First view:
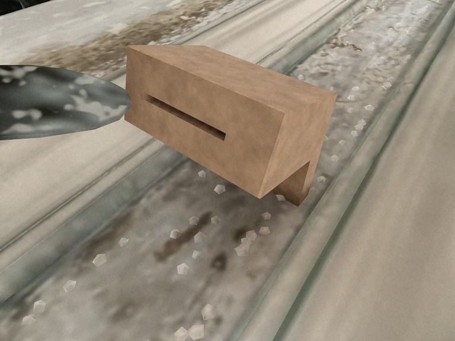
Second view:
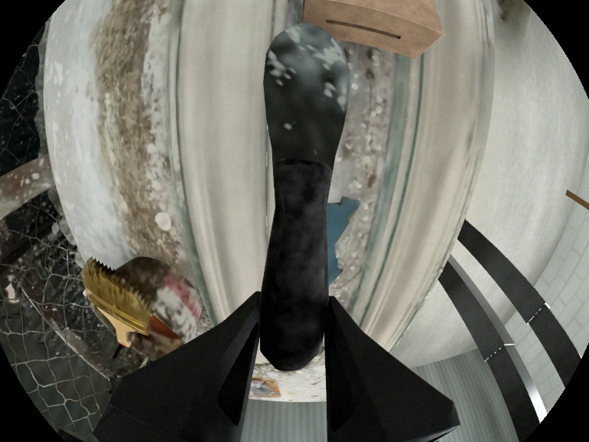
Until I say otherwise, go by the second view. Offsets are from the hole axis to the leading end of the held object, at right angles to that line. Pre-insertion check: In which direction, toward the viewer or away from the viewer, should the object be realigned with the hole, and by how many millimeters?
Away from the viewer, 6.1 mm
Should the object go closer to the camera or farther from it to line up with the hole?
Farther
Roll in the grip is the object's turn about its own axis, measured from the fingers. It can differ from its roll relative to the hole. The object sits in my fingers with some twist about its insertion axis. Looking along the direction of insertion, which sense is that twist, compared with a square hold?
Clockwise
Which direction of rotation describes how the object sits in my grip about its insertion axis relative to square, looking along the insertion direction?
Clockwise
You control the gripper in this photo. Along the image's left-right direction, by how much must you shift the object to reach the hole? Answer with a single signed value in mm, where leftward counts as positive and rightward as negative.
-28.9 mm
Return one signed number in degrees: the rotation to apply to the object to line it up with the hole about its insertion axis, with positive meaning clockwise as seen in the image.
-11
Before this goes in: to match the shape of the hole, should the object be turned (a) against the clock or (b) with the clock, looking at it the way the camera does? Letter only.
a
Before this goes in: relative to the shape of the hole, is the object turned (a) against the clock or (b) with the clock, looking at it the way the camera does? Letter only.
b
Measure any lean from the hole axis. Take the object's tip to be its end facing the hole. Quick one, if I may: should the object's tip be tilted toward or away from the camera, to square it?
Toward
